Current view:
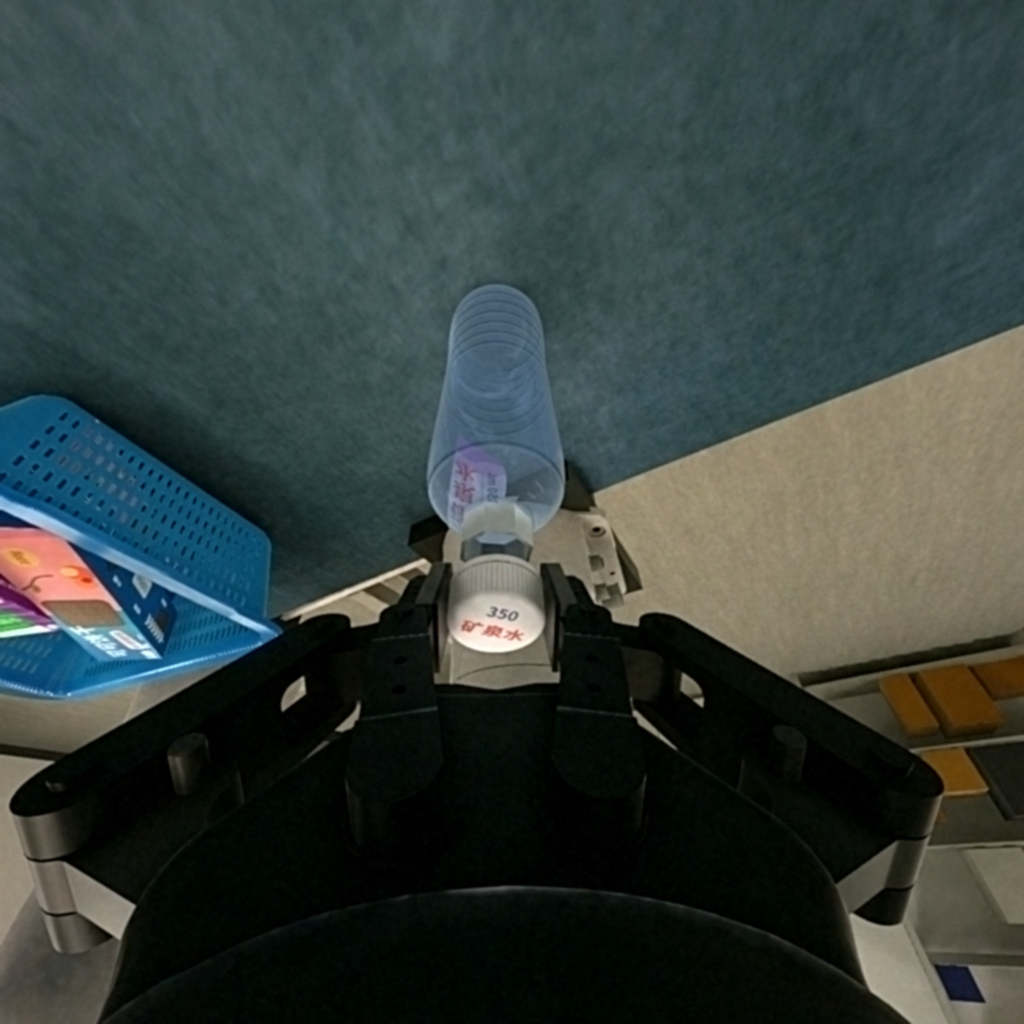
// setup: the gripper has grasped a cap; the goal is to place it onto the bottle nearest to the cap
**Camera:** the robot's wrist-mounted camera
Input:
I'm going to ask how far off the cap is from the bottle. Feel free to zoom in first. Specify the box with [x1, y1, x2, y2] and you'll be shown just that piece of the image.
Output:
[430, 510, 580, 660]
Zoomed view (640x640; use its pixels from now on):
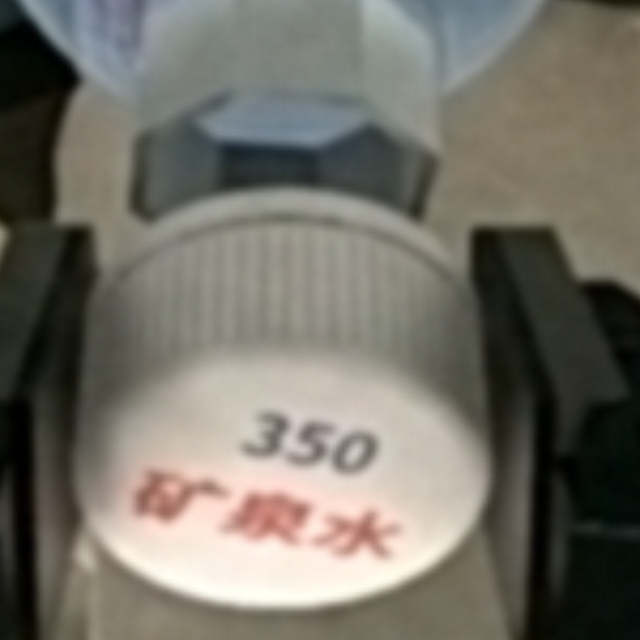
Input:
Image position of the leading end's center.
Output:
(283, 327)
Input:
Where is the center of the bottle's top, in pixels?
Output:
(282, 184)
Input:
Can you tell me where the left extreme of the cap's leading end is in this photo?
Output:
(86, 328)
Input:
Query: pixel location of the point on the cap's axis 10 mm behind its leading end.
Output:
(283, 422)
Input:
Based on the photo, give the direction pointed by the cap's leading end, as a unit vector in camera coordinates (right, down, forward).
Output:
[-0.03, -0.62, 0.78]
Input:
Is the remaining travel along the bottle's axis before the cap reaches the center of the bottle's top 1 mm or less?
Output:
No
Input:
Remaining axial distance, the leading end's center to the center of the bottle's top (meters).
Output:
0.0100 m
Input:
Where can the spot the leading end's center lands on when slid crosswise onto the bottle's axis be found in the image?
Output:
(281, 284)
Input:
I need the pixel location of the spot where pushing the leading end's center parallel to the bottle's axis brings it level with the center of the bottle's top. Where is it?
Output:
(283, 228)
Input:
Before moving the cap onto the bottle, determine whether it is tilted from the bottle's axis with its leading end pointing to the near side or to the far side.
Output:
Far side
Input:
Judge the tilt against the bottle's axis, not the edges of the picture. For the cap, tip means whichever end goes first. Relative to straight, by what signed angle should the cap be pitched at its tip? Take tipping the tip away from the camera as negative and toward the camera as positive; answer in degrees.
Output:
+10°
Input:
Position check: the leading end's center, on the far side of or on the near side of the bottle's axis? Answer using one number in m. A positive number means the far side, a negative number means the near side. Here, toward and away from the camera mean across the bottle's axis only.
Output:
0.0066
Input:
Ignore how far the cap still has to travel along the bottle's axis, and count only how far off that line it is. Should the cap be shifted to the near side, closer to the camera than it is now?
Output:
Yes
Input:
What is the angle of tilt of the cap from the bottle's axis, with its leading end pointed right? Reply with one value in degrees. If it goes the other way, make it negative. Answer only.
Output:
0
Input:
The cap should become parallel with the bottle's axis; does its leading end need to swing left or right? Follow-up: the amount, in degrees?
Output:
0 degrees
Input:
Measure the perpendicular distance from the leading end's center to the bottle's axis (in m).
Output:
0.0066 m
